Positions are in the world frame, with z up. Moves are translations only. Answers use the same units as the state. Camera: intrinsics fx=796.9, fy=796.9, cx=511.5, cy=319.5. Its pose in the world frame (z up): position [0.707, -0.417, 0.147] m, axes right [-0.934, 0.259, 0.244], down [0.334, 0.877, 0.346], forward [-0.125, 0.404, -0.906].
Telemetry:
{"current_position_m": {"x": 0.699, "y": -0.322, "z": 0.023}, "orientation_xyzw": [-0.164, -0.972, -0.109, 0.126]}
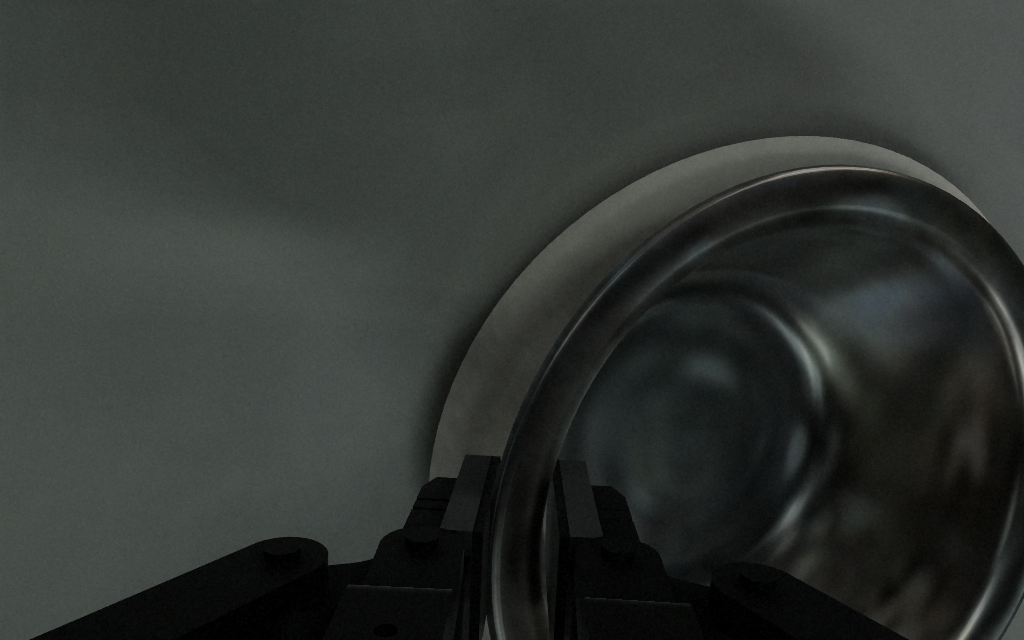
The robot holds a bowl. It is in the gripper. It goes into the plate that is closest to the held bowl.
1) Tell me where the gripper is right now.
{"x": 0.699, "y": -0.322, "z": 0.023}

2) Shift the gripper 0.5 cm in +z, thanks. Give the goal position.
{"x": 0.699, "y": -0.322, "z": 0.028}

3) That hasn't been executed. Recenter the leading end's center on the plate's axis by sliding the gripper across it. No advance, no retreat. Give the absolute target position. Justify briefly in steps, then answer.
Now at {"x": 0.699, "y": -0.322, "z": 0.023}
Move by {"x": -0.021, "y": 0.024, "z": 0.000}
x: 0.699 - 0.021 = 0.678
y: -0.322 + 0.024 = -0.298
z: 0.023 + 0.000 = 0.023
Answer: {"x": 0.678, "y": -0.298, "z": 0.023}
